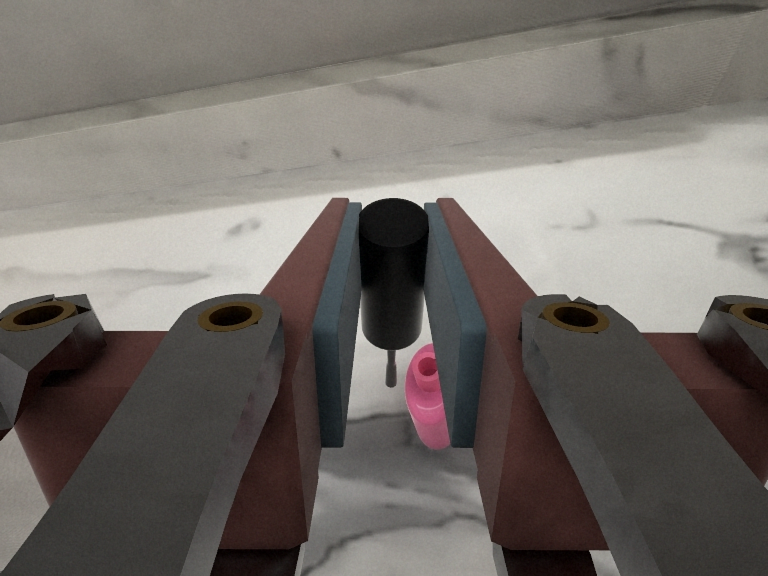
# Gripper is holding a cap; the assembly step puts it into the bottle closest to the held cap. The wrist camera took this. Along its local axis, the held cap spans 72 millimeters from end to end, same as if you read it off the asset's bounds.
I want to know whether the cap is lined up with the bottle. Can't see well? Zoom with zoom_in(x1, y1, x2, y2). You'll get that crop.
zoom_in(310, 300, 470, 460)
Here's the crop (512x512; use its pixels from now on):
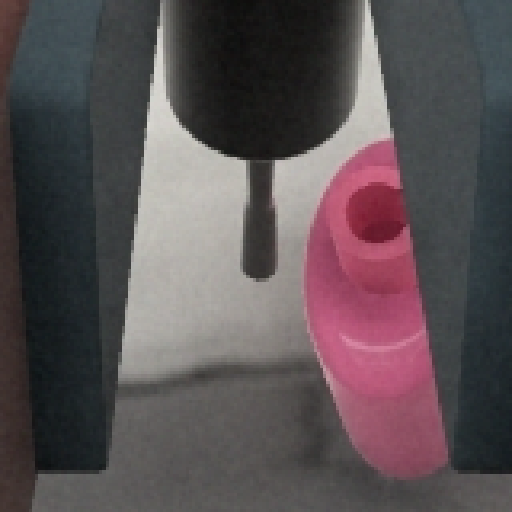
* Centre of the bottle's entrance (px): (377, 212)
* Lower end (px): (259, 263)
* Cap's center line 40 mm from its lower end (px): (262, 35)
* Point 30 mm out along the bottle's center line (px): (344, 86)
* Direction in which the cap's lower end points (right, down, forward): [0.01, 0.63, 0.77]
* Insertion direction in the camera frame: [0.18, 0.54, 0.82]
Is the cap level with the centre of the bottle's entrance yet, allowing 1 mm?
No
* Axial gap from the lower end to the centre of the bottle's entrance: 8.0 mm
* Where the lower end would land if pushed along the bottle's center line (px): (272, 290)
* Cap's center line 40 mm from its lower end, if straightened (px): (176, 83)
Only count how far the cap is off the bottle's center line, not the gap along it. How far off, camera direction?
4.4 mm too close to the camera.
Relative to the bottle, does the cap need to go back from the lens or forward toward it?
Back from the lens, 4.4 mm.
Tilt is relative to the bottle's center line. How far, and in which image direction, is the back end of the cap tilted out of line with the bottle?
12° to the right
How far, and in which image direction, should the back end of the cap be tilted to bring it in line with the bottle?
12° to the left
